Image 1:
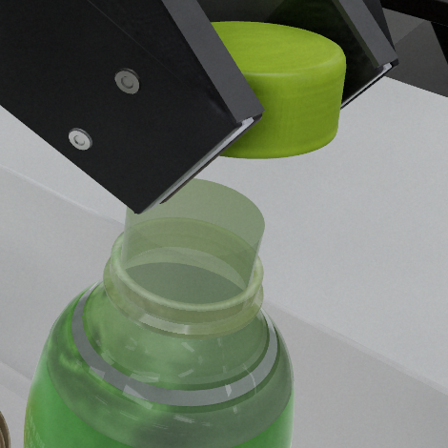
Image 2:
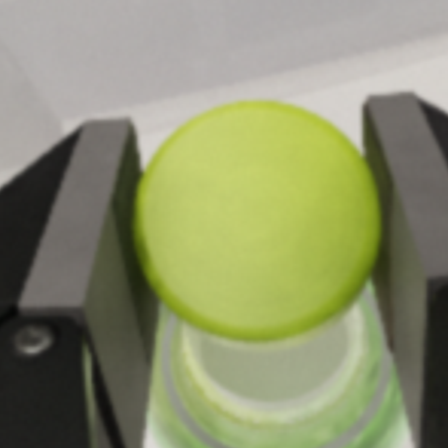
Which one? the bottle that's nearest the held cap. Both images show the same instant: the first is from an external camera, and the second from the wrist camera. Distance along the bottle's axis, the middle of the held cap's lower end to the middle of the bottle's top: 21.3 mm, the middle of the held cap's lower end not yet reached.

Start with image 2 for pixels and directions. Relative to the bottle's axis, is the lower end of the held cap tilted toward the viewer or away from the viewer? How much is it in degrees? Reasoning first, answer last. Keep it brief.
If it were straight, the held cap would be seen about 20° from end-on
It's seen about 12° from end-on
Its rear end leans 20 - 12 = 8° toward the viewer, so its lower end points away from the viewer
So: 8 deg away
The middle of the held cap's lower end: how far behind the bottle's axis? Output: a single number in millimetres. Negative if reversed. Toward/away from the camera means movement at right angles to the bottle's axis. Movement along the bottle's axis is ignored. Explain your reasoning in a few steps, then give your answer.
Image 2: lower end at [260, 235], bottle at [270, 319]
Image 1: lower end at [243, 121], bottle at [195, 214]
Let g be the gap along the axis, d the offset away from image 2's camera, and s the offset to the right in image 2
s ≈ 0.5 mm
In image 2 it looks 10.9 mm out along the axis: 0.24 g + 0.97 d - 0.01 s = 10.9
In image 1 it looks 16.0 mm out along the axis: 0.84 g - 0.28 d - 0.46 s = 16.0
Solving: g = 21.3 mm, d = 6.0 mm
So: 6.0
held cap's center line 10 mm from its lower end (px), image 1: [248, 59]
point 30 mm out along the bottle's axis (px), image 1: [224, 55]
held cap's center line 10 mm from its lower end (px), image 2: [256, 218]
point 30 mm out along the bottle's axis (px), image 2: [260, 259]
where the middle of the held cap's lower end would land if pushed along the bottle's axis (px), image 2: [267, 281]
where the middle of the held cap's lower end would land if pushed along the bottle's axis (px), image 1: [220, 229]
